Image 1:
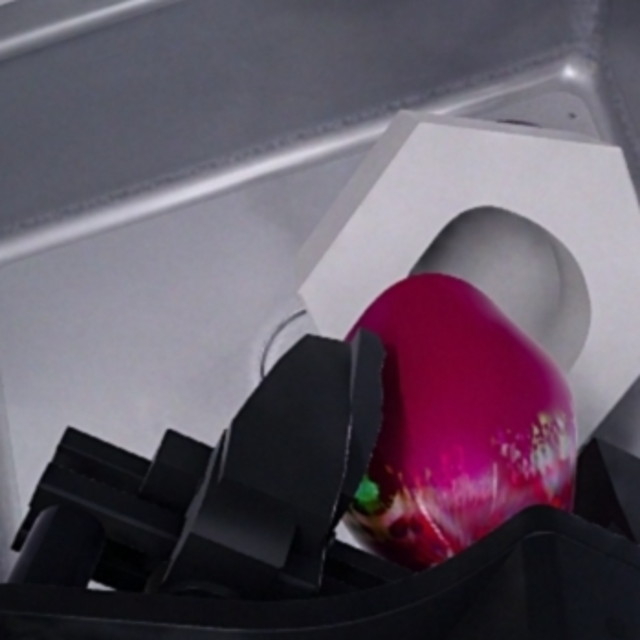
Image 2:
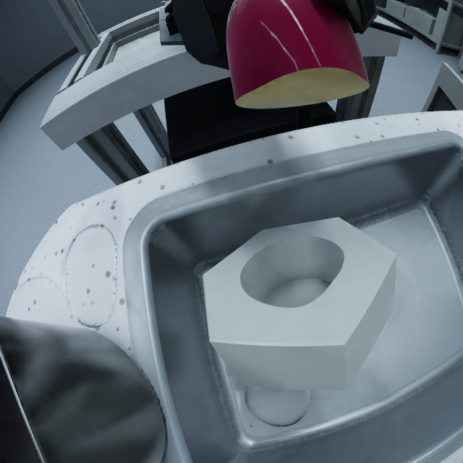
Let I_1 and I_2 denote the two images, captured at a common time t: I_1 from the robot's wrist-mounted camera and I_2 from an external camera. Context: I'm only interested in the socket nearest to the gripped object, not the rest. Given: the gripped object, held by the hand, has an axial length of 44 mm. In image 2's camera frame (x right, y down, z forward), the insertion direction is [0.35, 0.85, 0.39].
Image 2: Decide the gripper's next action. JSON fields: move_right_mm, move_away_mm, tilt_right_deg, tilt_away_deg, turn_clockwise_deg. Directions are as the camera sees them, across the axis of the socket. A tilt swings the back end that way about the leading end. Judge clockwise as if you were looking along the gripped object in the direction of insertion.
{"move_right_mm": -20.6, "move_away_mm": 2.7, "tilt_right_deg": -8, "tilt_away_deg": -9, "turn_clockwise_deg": 0}
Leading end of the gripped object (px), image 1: [444, 398]
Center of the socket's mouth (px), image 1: [494, 312]
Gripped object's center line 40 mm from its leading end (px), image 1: [450, 546]
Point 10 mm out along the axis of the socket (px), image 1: [504, 324]
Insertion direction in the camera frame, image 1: [-0.14, -0.39, 0.91]
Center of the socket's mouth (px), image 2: [290, 266]
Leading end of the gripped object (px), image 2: [302, 92]
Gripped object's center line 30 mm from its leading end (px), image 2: [280, 11]
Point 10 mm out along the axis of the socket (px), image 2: [284, 246]
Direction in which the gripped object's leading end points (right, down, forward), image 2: [0.18, 0.94, 0.29]
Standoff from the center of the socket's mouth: 60 mm
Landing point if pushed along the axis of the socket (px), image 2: [341, 258]
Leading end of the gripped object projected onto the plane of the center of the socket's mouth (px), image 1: [398, 307]
